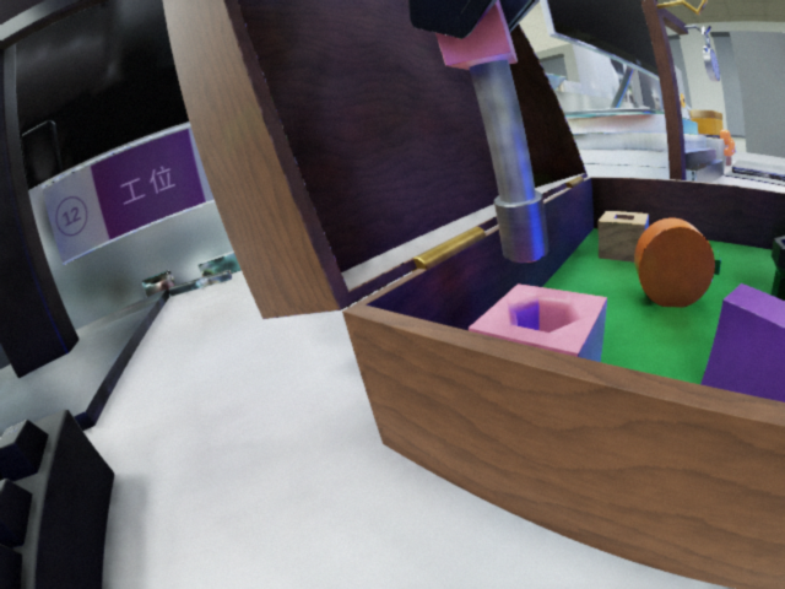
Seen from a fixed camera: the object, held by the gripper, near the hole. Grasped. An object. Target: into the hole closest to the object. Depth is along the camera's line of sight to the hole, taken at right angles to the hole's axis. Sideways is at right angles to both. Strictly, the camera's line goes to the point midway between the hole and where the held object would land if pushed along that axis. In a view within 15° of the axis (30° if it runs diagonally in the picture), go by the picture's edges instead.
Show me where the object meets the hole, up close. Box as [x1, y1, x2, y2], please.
[320, 30, 660, 370]
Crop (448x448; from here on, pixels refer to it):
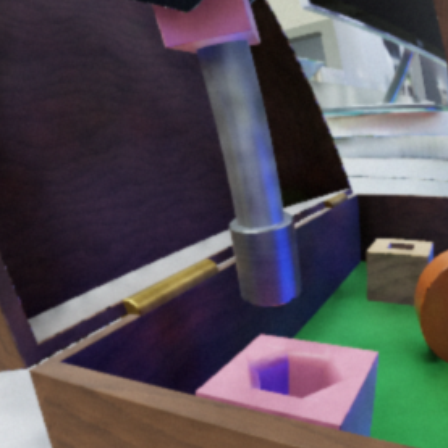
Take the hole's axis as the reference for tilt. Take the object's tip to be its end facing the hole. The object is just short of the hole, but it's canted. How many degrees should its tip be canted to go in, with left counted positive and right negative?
+3°
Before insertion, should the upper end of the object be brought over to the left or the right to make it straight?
right
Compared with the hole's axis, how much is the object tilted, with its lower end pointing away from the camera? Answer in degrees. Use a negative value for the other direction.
9
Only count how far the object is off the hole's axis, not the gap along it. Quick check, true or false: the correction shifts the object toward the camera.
True
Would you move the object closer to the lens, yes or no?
Yes
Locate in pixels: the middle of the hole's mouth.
(294, 370)
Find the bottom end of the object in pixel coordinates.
(271, 292)
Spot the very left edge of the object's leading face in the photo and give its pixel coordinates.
(241, 294)
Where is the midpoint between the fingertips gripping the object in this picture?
(192, 18)
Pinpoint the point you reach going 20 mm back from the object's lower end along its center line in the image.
(255, 186)
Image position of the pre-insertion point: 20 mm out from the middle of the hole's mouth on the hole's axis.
(289, 260)
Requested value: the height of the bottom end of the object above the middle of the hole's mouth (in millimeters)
12
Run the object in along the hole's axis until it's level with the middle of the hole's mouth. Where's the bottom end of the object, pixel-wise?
(274, 352)
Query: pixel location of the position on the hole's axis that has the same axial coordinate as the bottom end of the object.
(292, 305)
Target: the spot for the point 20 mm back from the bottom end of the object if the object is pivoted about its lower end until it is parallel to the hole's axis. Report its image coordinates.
(260, 182)
